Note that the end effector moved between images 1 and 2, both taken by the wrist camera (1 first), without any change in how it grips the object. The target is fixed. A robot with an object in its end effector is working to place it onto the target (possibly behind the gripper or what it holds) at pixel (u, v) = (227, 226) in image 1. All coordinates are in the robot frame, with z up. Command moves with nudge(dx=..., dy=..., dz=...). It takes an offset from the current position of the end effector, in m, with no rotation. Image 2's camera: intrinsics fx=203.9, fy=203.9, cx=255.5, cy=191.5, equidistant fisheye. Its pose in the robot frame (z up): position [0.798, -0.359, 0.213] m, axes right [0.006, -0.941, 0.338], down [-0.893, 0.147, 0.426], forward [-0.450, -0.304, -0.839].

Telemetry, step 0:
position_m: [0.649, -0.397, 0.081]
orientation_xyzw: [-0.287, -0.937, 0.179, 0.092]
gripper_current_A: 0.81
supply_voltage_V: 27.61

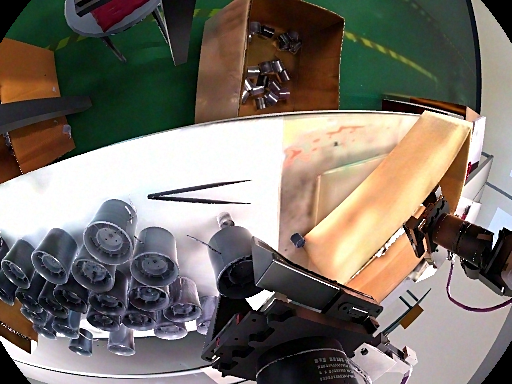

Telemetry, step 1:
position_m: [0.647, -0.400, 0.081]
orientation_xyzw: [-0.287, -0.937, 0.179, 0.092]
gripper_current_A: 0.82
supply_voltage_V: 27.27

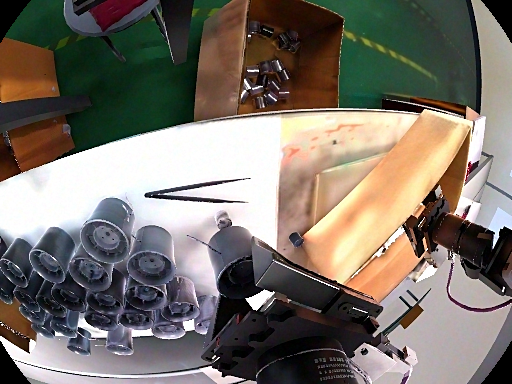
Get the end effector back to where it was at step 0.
nudge(dx=0.002, dy=0.003, dz=0.000)

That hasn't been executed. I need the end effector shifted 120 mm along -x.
nudge(dx=-0.120, dy=0.000, dz=0.000)

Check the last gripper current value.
0.82 A
